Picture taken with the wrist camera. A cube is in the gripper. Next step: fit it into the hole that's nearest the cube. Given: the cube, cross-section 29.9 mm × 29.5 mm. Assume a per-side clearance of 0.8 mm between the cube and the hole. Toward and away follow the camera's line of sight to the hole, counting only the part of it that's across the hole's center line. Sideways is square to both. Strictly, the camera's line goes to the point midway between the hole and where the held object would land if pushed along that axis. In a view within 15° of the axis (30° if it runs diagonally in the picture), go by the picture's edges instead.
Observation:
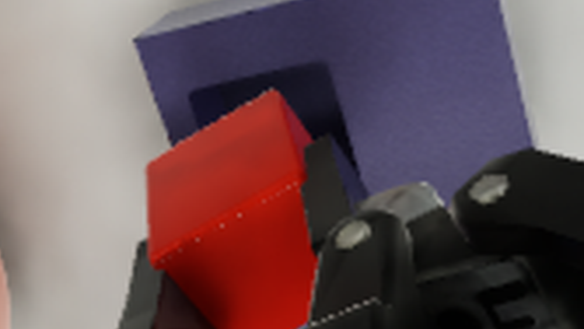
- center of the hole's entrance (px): [275, 142]
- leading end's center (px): [247, 177]
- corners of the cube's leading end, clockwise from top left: [141, 162], [275, 84], [348, 191], [222, 260]
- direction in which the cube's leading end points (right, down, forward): [-0.14, -0.49, 0.86]
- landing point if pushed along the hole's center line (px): [267, 143]
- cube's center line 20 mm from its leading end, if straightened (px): [218, 224]
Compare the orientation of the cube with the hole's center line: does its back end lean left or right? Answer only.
right
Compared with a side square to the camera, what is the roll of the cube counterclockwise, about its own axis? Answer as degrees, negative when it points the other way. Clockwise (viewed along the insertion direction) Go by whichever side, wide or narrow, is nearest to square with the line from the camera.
22
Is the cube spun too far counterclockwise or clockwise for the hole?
Counterclockwise
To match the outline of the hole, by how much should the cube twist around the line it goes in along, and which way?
Clockwise, 12°.
